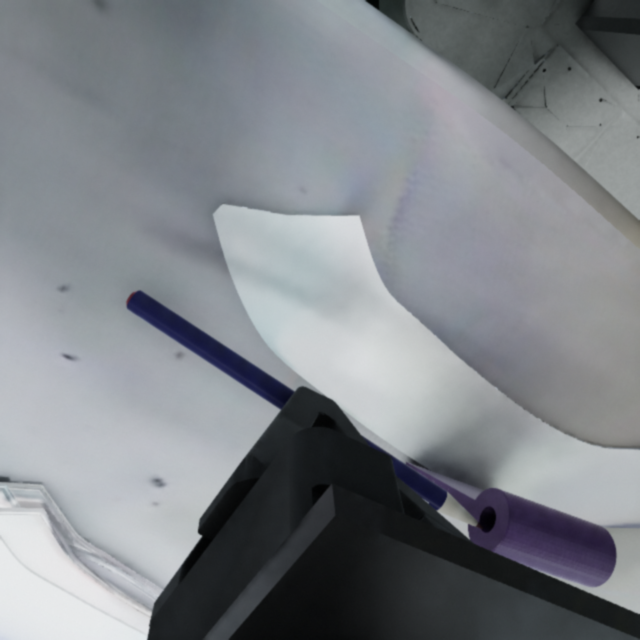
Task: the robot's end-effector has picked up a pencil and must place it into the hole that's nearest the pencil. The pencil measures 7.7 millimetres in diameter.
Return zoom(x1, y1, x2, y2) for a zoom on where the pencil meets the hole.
zoom(400, 460, 500, 560)
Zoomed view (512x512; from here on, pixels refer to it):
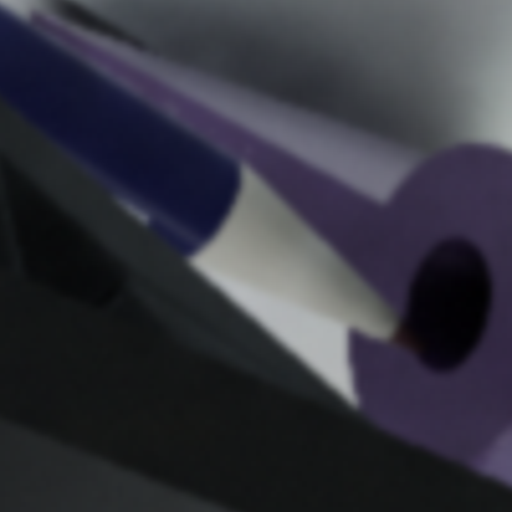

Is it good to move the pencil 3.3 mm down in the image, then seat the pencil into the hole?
No. That move goes the wrong way. Swing the pencil's back end 13.7 deg down in the image and 8.9 deg toward the camera, pivoting on its leading end. Move the pencil 3.3 mm up in the image. Then guide it straight in.

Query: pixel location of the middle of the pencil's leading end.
(426, 350)

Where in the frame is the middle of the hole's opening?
(447, 304)

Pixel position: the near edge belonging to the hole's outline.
(488, 317)

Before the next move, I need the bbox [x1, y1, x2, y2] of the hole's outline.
[406, 237, 490, 372]

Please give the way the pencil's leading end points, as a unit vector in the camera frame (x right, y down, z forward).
[0.83, 0.55, 0.05]

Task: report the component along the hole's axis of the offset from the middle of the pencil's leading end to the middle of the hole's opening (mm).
0.5 mm

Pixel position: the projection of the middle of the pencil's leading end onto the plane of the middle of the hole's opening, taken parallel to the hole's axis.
(432, 353)

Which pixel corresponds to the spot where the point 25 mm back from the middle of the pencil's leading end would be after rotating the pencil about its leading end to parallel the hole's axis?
(106, 243)

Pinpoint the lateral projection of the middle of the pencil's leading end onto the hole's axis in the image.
(442, 302)

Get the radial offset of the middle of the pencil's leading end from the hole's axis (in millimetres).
3.3 mm
